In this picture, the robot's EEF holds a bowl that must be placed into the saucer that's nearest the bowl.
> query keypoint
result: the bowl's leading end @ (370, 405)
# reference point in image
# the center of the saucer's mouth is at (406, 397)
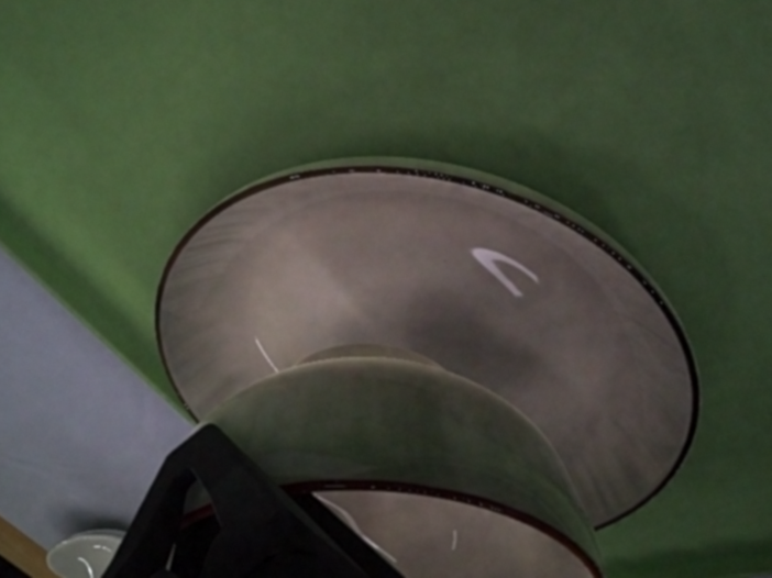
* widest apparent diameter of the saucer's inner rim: 543 px
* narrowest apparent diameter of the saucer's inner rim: 355 px
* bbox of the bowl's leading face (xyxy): [276, 340, 465, 461]
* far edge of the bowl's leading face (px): (356, 459)
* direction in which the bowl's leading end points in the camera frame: [0.06, -0.65, 0.76]
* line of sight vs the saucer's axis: 51 degrees
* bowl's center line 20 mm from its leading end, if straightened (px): (354, 457)
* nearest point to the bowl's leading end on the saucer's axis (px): (396, 435)
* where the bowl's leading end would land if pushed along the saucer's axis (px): (381, 367)
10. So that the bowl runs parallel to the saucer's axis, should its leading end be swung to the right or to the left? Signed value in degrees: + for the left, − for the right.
-11
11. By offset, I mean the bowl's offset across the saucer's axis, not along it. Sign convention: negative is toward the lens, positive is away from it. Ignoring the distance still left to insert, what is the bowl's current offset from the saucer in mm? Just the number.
-10.7
